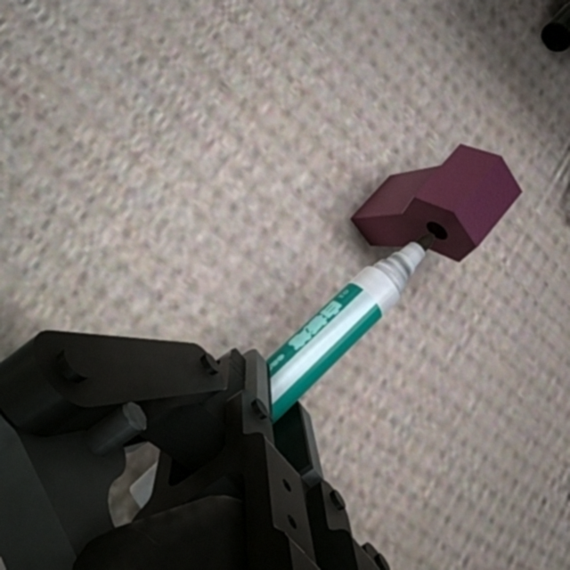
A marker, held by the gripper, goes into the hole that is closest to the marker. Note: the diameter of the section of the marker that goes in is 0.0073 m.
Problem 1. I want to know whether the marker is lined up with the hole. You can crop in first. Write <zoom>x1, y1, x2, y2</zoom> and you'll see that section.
<zoom>370, 200, 480, 310</zoom>
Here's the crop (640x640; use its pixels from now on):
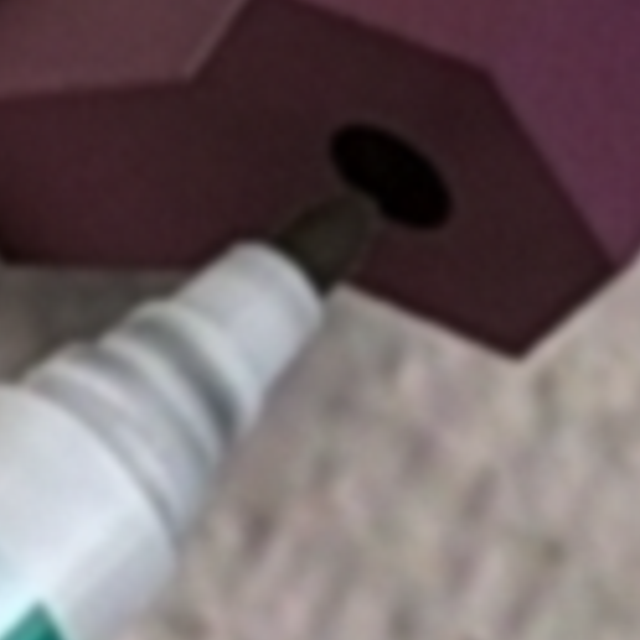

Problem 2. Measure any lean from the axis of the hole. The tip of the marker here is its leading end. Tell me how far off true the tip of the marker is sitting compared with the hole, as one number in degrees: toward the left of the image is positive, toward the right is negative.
-5°

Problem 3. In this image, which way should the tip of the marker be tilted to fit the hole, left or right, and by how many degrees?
Left, 5 degrees

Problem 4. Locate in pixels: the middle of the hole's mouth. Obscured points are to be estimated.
(390, 177)

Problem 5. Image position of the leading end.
(365, 201)

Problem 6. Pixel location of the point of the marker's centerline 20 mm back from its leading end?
(147, 413)

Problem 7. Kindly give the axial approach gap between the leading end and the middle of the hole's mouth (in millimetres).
2.7

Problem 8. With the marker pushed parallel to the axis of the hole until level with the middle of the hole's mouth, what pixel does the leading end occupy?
(391, 172)
